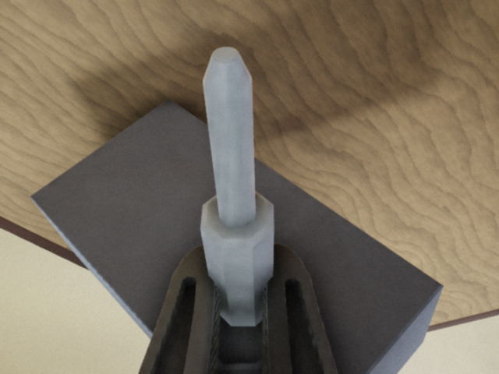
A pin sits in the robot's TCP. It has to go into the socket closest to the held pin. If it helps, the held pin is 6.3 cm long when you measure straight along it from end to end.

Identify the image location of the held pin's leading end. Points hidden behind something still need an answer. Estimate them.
(244, 301)
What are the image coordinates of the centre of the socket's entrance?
(240, 325)
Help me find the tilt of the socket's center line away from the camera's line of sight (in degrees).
24°
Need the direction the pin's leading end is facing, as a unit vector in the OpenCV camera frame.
[0.03, 0.63, 0.77]
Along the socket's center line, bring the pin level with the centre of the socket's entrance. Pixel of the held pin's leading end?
(247, 312)
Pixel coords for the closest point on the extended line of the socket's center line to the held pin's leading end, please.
(236, 315)
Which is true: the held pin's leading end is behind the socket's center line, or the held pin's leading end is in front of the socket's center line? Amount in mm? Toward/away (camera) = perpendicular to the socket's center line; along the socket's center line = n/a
Behind, 2.3 mm
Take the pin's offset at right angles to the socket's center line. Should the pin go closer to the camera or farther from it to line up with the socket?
Closer
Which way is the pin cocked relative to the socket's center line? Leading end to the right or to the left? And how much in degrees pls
Left, 6°
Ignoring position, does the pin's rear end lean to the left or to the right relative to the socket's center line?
Right
